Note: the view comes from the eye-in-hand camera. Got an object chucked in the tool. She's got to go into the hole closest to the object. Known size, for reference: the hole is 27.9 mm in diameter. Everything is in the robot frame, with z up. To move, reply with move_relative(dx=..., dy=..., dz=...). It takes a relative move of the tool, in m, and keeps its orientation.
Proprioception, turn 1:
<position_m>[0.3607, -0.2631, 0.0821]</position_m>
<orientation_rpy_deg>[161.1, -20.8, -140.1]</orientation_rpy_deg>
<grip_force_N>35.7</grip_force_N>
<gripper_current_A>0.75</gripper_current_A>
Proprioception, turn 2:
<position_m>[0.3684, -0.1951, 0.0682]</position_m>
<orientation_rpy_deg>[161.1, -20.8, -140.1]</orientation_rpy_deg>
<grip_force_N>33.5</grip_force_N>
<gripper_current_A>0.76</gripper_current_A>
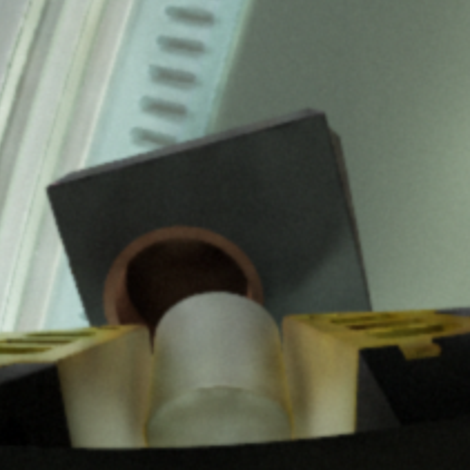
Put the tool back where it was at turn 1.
move_relative(dx=-0.0077, dy=-0.0680, dz=0.0139)
